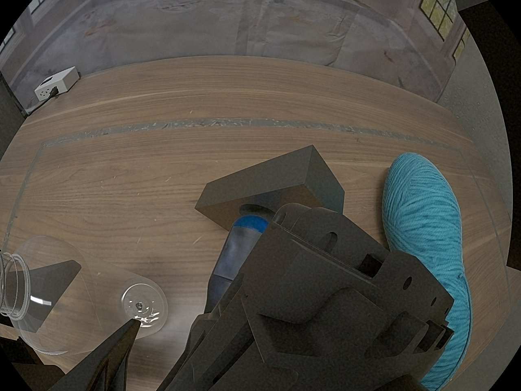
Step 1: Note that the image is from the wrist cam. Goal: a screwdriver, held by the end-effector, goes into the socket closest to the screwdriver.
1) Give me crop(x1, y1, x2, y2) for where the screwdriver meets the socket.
crop(210, 170, 310, 270)
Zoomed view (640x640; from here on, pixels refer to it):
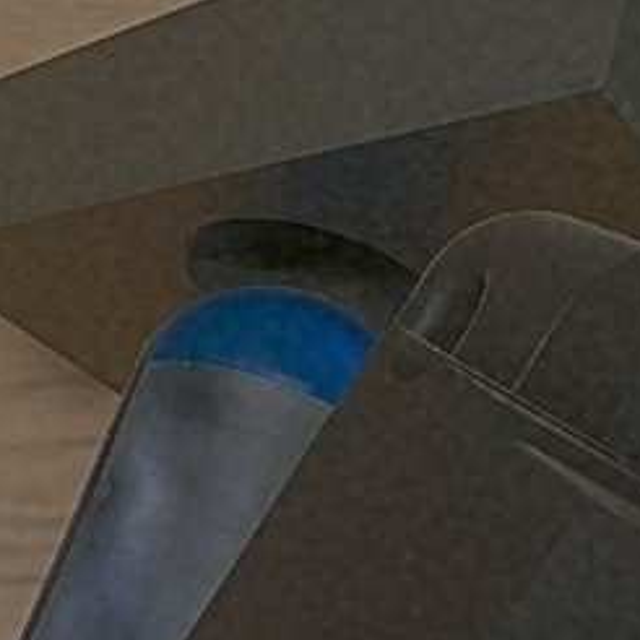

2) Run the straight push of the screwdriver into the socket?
Yes. It's lined up and straight, so guide it straight in.
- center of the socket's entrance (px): [317, 296]
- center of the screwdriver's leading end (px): [311, 312]
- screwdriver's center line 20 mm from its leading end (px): [255, 462]
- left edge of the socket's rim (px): [181, 249]
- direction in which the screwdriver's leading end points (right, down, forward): [0.31, -0.81, 0.50]
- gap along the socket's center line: 2.1 mm
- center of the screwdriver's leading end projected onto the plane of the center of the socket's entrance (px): [316, 297]
